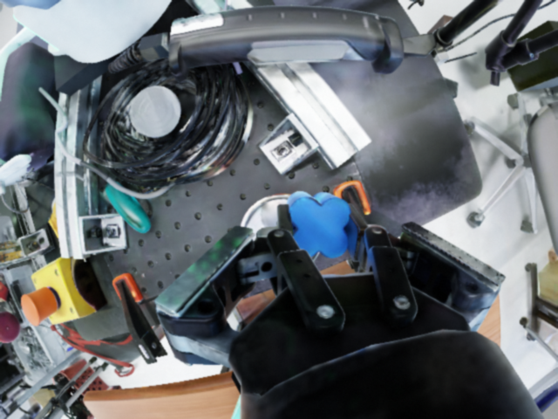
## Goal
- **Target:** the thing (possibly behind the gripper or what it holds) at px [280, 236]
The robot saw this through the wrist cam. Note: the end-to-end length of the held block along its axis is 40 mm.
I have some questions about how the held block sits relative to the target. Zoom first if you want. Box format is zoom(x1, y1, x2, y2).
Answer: zoom(200, 110, 410, 320)
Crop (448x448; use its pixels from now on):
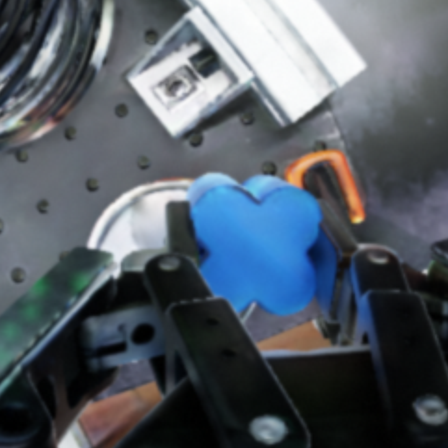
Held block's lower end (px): [237, 227]
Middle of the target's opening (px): [172, 270]
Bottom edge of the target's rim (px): [172, 346]
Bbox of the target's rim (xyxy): [93, 190, 252, 346]
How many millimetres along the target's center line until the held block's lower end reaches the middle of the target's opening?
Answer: Unclear from nearly end-on: probably 1 to 22 mm. A look from the side would help.
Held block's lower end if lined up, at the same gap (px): [172, 274]
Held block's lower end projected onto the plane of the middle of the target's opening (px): [236, 225]
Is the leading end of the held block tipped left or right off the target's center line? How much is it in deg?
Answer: Left, 2.5°
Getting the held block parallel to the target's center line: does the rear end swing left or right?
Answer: Left
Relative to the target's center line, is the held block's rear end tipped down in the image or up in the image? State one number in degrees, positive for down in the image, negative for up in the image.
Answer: 3.7
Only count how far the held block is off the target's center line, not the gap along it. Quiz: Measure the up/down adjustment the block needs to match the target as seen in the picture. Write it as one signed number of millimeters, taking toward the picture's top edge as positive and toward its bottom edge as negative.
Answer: -16.4 mm
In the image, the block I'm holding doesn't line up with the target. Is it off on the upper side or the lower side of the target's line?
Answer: upper
